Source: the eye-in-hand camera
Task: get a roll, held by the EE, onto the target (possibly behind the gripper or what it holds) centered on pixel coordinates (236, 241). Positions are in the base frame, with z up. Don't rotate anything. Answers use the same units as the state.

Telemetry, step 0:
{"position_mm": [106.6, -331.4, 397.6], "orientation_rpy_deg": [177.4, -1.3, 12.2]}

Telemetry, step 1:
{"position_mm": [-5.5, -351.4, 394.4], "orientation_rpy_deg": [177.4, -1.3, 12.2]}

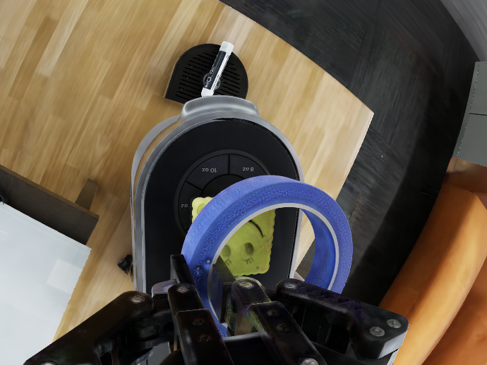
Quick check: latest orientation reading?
[177.4, -1.3, 12.2]

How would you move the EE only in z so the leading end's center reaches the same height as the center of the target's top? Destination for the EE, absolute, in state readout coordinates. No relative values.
[-5.5, -351.4, 385.6]

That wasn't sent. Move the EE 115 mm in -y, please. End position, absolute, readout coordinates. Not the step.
[-5.5, -466.4, 394.4]

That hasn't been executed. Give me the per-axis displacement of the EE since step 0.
[-112.1, -20.0, -3.2]
